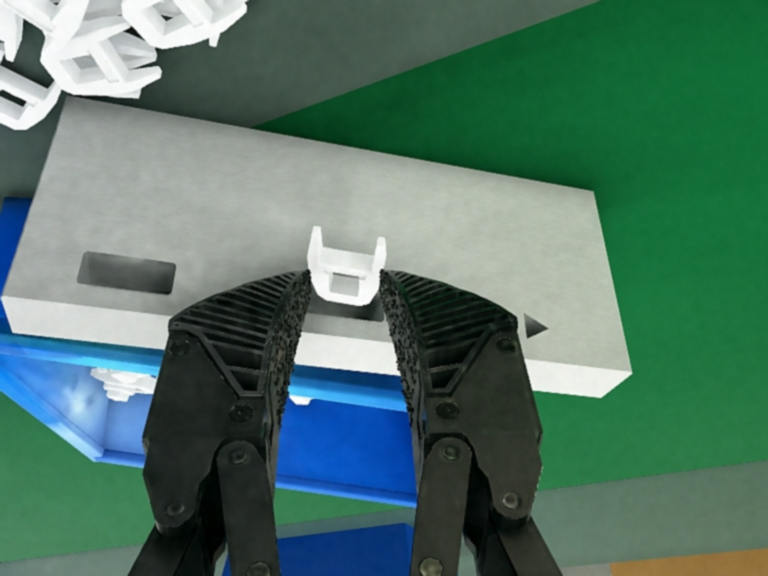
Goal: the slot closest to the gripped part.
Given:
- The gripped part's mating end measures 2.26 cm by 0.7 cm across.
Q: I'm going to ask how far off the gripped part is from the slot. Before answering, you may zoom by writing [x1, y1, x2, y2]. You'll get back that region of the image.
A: [260, 180, 440, 360]
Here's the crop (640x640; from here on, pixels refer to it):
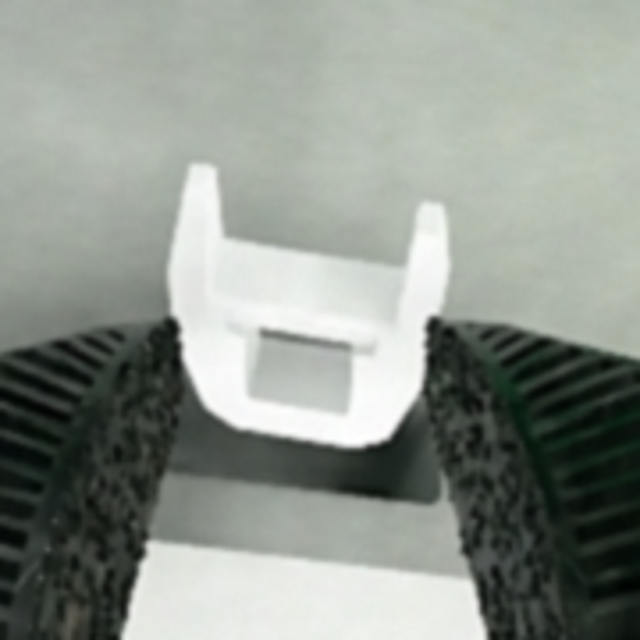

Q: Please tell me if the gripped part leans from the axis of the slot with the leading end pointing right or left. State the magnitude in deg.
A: 11 deg right

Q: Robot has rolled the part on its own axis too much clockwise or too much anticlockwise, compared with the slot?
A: clockwise

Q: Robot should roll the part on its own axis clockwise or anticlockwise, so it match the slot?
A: anticlockwise

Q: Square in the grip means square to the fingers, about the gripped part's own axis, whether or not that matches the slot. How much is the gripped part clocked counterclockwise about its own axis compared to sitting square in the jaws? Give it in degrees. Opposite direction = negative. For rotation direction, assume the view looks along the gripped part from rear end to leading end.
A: -11

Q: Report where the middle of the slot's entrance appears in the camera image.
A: [297, 432]

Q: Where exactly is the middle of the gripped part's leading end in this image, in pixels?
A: [302, 410]

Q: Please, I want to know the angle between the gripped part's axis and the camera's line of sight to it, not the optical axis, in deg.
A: 32

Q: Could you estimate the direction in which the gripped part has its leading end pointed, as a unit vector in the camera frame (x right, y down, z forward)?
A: [-0.07, 0.54, 0.84]

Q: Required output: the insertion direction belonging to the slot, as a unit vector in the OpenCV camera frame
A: [-0.26, 0.52, 0.81]

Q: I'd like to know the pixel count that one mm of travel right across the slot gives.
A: 10.9

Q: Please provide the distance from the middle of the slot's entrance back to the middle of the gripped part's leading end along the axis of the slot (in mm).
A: 4

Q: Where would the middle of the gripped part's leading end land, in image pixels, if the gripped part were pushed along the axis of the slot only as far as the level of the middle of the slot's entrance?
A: [292, 433]

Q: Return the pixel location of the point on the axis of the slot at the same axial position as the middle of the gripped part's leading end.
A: [307, 408]
